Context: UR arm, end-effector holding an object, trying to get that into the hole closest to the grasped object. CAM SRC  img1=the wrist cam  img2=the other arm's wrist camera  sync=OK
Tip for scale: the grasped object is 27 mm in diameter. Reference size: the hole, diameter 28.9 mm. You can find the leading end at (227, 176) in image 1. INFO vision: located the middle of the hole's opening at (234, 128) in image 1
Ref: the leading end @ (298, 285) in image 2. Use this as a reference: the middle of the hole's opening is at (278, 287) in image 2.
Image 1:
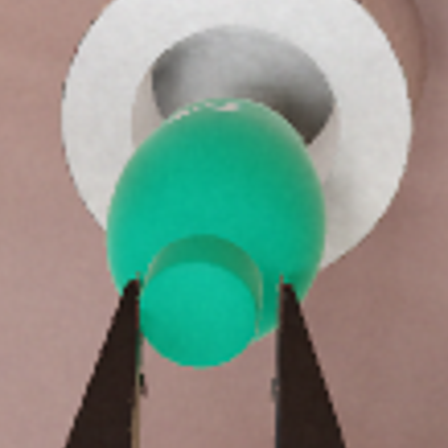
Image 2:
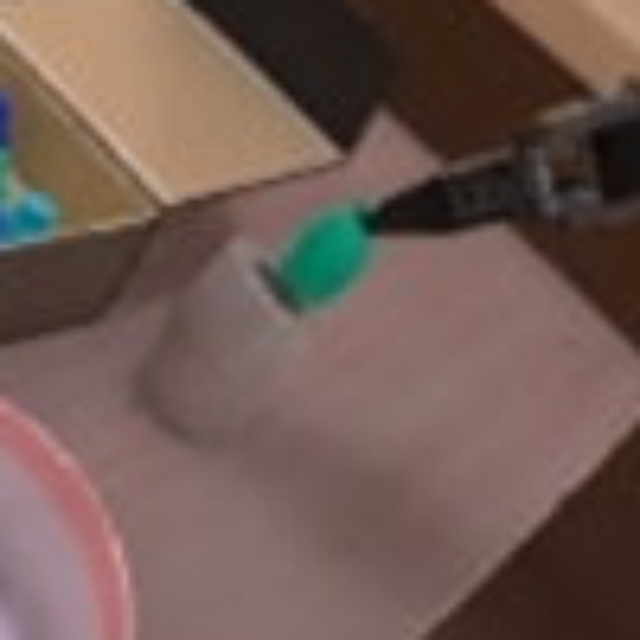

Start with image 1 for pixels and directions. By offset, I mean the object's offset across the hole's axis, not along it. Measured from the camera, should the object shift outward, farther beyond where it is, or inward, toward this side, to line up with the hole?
Inward

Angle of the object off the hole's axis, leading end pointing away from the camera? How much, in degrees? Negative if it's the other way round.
-2

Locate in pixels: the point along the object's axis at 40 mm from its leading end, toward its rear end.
(198, 313)

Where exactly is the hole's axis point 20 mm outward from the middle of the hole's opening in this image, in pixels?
(224, 176)

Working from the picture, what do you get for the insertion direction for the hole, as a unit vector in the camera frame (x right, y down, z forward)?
[0.22, -0.21, 0.95]

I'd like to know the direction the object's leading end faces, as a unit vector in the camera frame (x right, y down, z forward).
[0.23, -0.25, 0.94]

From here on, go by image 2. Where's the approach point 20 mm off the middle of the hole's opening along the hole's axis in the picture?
(315, 249)

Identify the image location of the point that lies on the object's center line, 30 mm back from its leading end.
(355, 230)

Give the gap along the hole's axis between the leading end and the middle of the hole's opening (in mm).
6.5 mm

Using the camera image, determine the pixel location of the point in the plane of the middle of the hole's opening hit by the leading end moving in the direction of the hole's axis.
(286, 297)

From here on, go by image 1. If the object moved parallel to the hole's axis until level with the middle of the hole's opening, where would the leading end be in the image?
(230, 161)

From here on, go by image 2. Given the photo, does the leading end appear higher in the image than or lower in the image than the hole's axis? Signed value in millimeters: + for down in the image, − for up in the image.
4.8

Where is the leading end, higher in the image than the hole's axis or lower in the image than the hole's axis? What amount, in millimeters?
lower, 4.8 mm
